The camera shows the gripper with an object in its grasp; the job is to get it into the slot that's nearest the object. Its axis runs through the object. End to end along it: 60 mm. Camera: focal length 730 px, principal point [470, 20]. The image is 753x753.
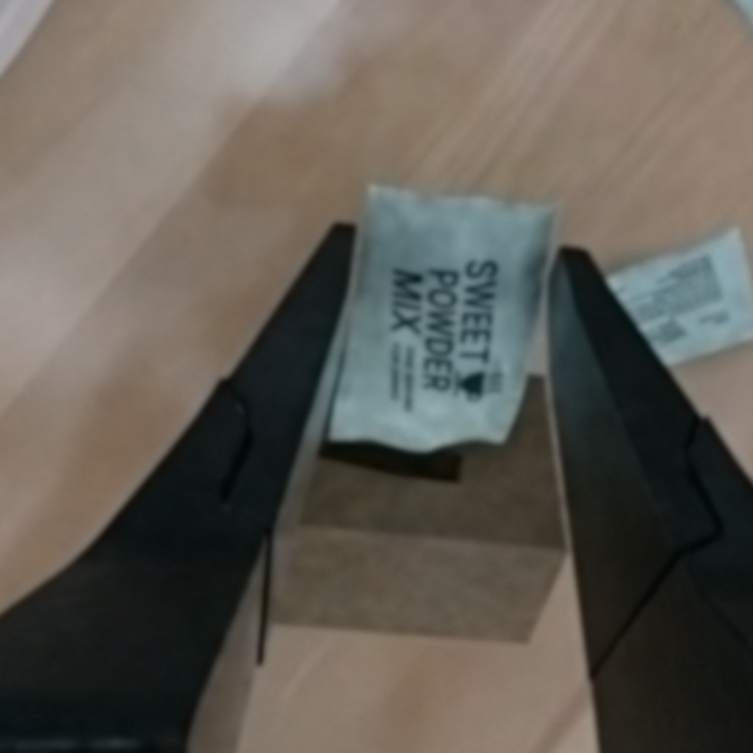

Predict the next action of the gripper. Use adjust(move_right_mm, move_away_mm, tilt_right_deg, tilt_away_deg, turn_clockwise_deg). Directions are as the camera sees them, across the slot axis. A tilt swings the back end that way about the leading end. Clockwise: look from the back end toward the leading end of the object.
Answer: adjust(-6.2, 2.0, 2, -1, 0)
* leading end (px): [416, 443]
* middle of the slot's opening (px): [380, 458]
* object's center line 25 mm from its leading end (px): [436, 351]
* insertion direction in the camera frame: [-0.20, 0.88, 0.43]
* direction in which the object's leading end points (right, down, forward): [-0.17, 0.89, 0.41]
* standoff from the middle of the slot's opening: 10.1 mm
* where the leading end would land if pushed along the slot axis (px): [408, 476]
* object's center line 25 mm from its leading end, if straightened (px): [440, 353]
